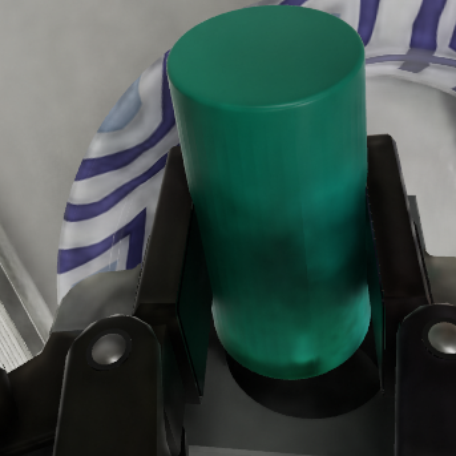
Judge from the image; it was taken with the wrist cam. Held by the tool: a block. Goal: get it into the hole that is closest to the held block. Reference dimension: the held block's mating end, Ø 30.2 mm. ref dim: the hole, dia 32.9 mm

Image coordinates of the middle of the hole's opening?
(307, 344)

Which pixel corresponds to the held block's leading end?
(291, 309)

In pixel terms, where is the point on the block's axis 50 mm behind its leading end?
(272, 98)

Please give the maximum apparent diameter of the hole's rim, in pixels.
167 px

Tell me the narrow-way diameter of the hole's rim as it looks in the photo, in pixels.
133 px

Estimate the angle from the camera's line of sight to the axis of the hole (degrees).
42 deg

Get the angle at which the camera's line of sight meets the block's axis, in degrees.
39 deg

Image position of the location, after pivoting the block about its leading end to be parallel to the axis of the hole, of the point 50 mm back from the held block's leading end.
(294, 80)

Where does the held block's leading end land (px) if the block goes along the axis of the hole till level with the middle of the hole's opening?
(291, 346)

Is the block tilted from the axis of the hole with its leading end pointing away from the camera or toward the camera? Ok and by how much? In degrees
away, 6 deg

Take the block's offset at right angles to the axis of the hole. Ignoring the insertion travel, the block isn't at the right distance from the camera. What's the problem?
It's too close to the camera.

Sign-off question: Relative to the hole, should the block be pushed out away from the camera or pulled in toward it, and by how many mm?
Out away from the camera, 1 mm

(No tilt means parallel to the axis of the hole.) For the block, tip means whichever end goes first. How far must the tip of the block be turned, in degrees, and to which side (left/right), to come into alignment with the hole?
4 degrees, left

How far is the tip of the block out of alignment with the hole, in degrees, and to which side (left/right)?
4 degrees, right
